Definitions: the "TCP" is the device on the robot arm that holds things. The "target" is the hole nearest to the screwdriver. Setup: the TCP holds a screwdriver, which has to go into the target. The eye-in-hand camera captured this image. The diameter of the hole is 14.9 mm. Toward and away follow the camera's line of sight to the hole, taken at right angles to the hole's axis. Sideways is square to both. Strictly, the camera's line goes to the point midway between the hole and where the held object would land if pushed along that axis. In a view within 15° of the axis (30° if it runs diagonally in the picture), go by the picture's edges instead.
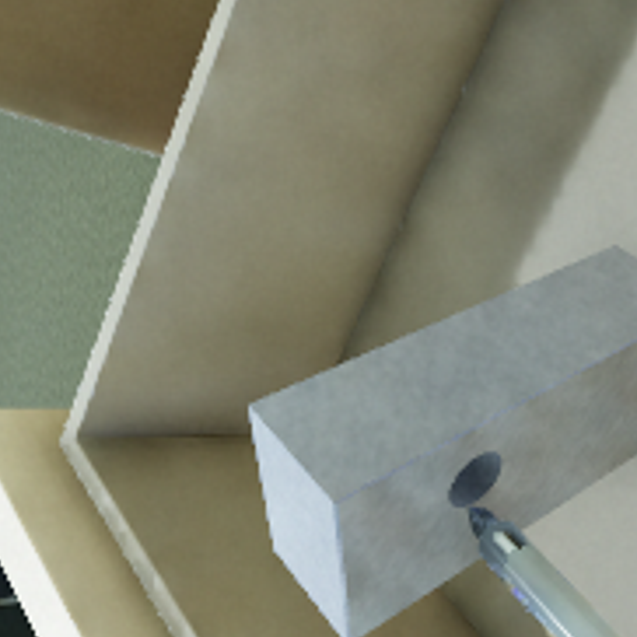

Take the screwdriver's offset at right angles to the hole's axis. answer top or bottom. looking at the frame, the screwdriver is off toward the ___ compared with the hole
bottom
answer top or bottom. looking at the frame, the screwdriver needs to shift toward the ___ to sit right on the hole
top
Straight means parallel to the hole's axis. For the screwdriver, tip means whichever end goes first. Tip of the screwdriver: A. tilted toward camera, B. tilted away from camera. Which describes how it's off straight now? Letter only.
B
